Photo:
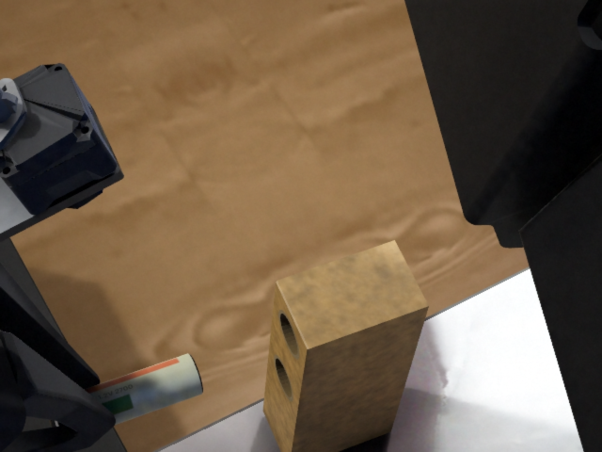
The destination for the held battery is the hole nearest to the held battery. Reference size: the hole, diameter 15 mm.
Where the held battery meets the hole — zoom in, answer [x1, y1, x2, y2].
[20, 132, 340, 452]
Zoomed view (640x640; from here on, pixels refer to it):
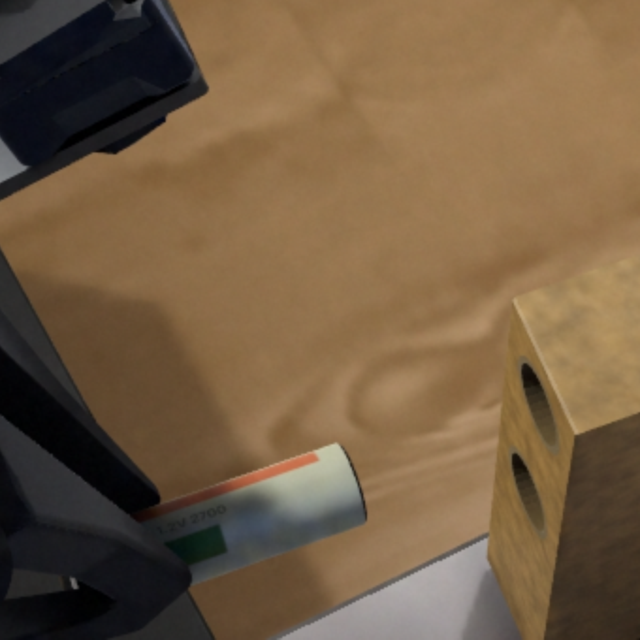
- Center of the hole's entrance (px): (538, 405)
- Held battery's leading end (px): (354, 482)
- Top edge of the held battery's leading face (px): (340, 441)
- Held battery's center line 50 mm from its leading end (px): (61, 584)
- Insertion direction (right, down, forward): [0.92, -0.31, 0.25]
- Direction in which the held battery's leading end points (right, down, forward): [0.92, -0.30, 0.27]
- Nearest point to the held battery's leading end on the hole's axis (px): (348, 472)
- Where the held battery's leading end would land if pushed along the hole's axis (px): (544, 414)

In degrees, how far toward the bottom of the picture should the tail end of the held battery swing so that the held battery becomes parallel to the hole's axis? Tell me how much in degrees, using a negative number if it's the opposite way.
0
